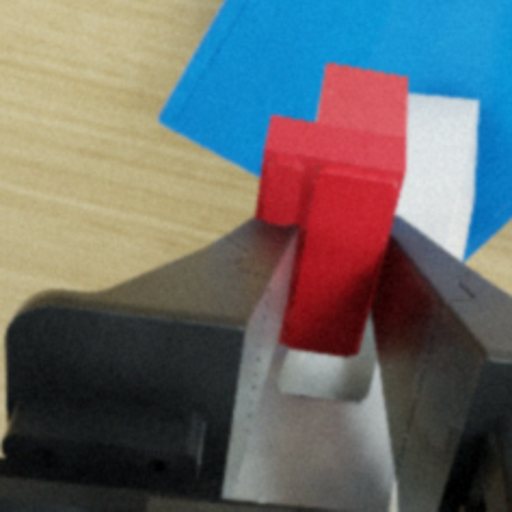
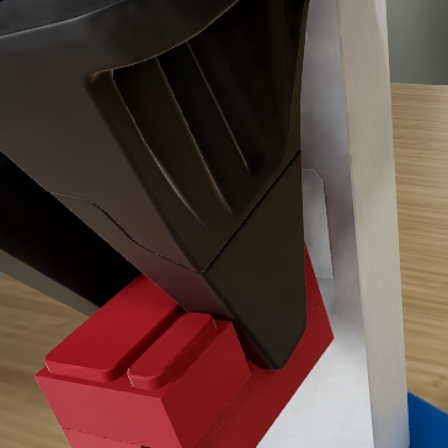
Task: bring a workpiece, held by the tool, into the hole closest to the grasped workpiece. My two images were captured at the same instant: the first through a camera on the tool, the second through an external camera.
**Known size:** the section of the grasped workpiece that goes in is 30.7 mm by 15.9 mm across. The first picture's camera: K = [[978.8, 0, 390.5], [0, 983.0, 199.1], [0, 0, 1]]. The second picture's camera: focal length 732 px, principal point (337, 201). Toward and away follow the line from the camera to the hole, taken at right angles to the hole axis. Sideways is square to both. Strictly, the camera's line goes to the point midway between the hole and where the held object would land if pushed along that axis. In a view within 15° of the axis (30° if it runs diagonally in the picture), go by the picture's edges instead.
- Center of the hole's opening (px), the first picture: (339, 334)
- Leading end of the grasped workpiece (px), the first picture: (324, 300)
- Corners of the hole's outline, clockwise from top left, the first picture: (315, 273), (397, 283), (366, 404), (274, 390)
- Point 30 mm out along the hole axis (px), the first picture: (331, 231)
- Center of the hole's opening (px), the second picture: (284, 243)
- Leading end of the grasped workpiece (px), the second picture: (279, 270)
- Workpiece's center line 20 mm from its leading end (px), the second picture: (220, 334)
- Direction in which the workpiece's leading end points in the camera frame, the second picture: [0.44, -0.48, 0.76]
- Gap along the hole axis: 11 mm
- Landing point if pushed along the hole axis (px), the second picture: (296, 241)
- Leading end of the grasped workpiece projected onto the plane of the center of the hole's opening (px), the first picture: (327, 334)
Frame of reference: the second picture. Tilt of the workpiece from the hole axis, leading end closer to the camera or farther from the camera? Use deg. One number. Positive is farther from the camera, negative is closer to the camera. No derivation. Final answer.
-8
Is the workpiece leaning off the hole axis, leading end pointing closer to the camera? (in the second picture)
Yes
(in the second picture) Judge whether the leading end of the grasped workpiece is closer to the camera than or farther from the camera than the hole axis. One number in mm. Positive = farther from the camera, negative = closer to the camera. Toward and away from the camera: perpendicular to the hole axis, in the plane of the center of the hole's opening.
-2
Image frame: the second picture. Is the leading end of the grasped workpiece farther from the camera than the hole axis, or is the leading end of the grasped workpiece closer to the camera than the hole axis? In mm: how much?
2 mm closer
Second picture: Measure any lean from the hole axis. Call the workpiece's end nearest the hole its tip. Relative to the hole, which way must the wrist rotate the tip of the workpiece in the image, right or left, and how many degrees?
Left, 9 degrees
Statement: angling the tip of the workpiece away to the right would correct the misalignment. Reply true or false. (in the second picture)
false
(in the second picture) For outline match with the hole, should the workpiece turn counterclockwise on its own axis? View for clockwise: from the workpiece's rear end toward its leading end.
No
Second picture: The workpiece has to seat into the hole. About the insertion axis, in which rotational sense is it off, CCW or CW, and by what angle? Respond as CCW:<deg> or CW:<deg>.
CCW:9
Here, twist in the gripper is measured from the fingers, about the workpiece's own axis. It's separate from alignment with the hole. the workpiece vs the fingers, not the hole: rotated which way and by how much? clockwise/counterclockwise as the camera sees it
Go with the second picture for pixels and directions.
clockwise, 2°
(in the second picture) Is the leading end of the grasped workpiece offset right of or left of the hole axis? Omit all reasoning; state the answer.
Right
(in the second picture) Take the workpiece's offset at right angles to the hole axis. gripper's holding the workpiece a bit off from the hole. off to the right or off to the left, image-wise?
to the right
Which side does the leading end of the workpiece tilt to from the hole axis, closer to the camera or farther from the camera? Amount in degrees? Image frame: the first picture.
1° farther
